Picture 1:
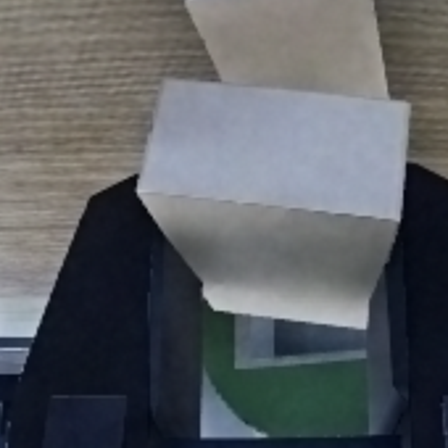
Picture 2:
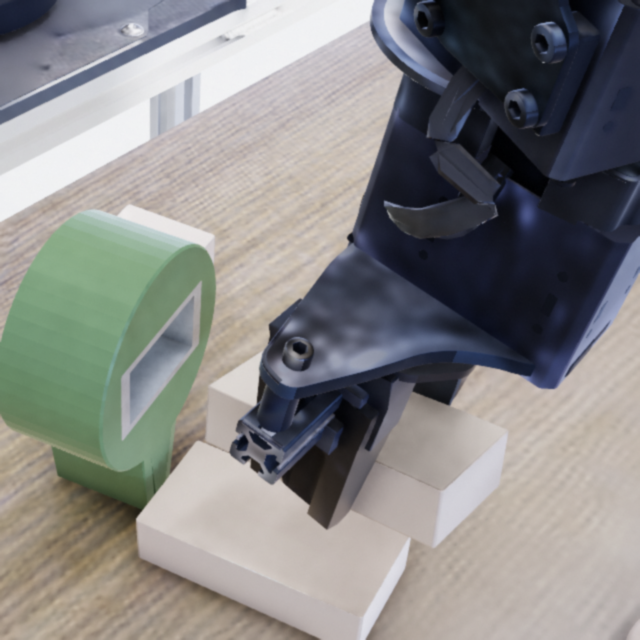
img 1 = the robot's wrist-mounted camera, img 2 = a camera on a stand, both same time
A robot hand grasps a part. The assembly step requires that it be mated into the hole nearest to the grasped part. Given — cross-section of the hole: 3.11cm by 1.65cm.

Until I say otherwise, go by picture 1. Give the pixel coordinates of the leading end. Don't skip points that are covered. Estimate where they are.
(295, 282)
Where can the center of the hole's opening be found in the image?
(320, 316)
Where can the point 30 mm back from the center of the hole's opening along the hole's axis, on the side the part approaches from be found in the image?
(286, 264)
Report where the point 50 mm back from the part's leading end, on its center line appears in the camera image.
(278, 178)
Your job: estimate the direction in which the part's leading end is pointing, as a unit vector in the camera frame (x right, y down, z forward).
[0.05, 0.25, 0.97]
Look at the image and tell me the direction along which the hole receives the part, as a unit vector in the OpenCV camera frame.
[0.24, 0.35, 0.91]
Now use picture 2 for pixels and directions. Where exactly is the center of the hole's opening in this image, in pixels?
(162, 359)
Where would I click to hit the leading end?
(244, 387)
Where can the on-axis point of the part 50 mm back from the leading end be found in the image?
(431, 469)
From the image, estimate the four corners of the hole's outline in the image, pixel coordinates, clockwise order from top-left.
(194, 295), (192, 346), (129, 425), (129, 373)
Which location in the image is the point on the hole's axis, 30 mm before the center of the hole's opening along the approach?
(278, 402)
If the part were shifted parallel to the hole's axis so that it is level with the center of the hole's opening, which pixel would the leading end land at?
(163, 357)
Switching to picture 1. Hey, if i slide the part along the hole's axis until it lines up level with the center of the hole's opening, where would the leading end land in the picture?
(317, 316)
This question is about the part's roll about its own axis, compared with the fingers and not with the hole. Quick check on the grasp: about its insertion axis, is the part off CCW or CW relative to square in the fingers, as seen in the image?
CW
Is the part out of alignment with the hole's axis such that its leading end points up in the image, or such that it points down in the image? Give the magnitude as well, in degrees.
Up, 6.6°
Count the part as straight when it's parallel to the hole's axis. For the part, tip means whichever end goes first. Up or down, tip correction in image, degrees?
Down 6.6°
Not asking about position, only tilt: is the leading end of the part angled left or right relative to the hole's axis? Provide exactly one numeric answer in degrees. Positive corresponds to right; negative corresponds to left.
-10.9
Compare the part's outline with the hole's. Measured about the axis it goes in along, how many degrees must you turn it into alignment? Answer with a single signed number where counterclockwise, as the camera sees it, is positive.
+10.2 degrees
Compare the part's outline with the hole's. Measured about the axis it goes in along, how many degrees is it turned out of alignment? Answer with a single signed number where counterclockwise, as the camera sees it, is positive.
-10.2 degrees
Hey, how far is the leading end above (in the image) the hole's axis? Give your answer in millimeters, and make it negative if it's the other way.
0.0
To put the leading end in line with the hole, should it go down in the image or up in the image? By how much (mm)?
0.0 mm
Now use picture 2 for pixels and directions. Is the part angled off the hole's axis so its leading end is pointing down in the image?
No
